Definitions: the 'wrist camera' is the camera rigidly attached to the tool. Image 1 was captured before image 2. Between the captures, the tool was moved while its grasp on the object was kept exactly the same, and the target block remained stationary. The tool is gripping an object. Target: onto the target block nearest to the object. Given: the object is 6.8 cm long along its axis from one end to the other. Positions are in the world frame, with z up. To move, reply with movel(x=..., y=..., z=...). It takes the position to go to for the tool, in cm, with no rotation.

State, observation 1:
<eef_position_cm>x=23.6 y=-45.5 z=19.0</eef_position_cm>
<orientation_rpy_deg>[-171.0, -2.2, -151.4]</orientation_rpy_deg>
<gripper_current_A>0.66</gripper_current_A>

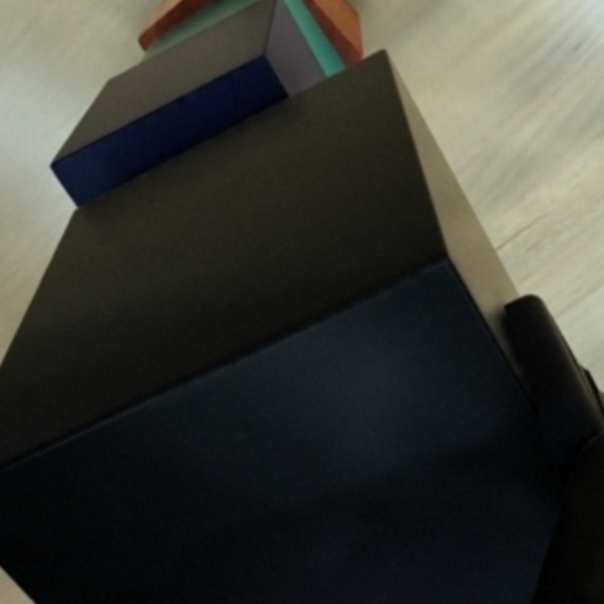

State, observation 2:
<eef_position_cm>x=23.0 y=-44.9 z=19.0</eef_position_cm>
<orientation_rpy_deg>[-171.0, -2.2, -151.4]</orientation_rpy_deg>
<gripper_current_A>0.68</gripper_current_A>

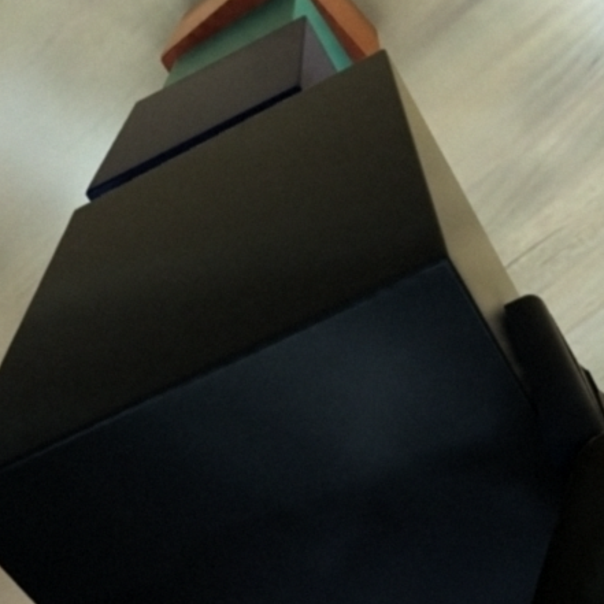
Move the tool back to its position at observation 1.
movel(x=23.6, y=-45.5, z=19.0)
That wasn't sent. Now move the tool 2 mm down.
movel(x=23.0, y=-44.9, z=18.8)
